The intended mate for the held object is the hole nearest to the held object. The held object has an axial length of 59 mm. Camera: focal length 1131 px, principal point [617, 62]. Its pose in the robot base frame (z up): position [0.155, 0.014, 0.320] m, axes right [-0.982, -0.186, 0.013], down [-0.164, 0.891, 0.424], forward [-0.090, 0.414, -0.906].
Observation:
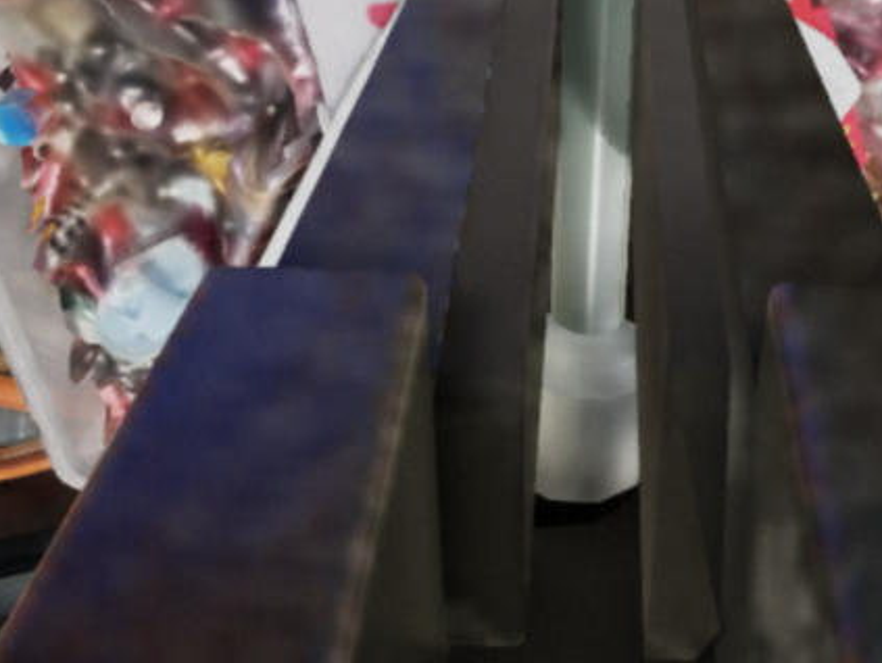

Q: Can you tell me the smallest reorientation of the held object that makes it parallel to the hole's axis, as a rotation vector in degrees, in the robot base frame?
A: [-5, -1, 9]
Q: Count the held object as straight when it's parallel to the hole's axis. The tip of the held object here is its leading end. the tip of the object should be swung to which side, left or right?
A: right
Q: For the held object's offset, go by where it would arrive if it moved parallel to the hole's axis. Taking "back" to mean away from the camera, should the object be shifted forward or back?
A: back
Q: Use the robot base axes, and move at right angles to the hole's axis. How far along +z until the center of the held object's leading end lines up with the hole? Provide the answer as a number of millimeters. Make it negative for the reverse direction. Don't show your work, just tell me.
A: -7
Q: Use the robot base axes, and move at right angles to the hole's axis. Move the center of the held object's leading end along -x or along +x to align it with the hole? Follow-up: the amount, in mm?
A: 2 mm +x
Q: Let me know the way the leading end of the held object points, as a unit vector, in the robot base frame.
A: [-0.12, 0.99, 0.09]
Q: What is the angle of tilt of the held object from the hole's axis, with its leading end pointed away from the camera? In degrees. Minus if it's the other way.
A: -4
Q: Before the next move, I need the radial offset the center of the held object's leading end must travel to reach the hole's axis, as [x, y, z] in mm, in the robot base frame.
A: [1.5, 0.4, -6.9]
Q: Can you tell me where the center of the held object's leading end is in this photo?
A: [575, 468]
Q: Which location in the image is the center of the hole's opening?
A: [564, 461]
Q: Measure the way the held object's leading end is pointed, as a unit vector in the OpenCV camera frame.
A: [-0.07, 0.94, 0.34]
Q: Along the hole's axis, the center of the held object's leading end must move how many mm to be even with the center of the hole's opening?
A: 6 mm
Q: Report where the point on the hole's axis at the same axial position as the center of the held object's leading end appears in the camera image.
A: [556, 404]
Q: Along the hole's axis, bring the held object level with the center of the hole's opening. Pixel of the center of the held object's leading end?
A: [582, 527]
